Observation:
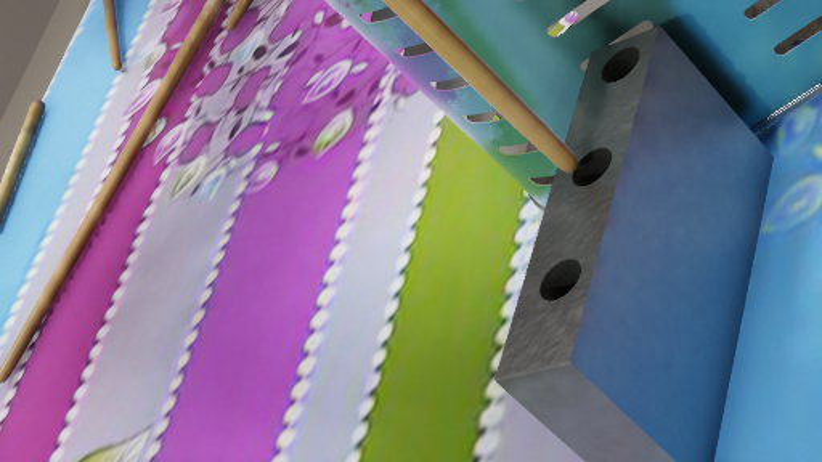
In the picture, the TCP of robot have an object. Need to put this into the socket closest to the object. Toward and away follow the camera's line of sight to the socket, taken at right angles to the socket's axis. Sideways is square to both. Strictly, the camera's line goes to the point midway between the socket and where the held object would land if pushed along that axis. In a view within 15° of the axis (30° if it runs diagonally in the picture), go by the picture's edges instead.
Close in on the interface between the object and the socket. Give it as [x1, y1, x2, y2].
[490, 110, 660, 280]
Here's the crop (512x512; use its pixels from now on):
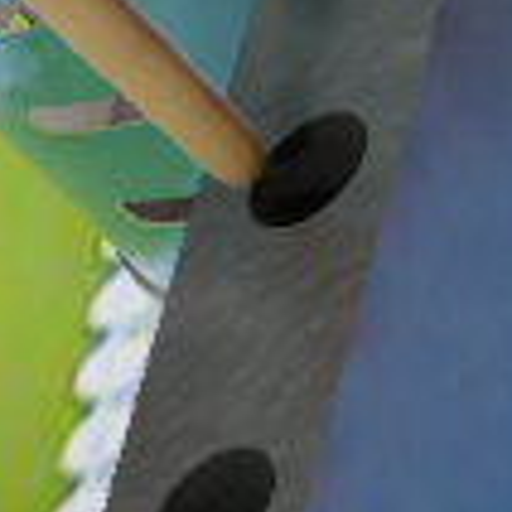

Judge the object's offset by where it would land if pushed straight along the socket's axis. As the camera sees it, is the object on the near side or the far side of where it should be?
the far side

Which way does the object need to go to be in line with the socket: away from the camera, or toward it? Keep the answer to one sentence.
It needs to go toward the camera.
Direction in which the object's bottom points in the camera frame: [0.66, 0.60, 0.44]
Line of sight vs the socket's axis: 58°

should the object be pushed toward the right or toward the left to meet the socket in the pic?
toward the right

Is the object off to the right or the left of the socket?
It's off to the left.
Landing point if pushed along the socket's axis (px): (271,191)
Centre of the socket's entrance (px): (307,169)
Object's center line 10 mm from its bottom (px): (166,86)

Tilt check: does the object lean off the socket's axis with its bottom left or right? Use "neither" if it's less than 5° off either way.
neither

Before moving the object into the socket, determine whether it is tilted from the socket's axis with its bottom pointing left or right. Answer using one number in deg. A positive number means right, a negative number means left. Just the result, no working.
+1

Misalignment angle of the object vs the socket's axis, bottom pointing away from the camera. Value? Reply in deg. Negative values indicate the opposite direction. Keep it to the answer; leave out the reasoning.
-3

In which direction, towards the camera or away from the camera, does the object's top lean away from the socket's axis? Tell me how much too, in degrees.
3° away
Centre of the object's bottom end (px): (254,173)
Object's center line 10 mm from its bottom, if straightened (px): (170,87)
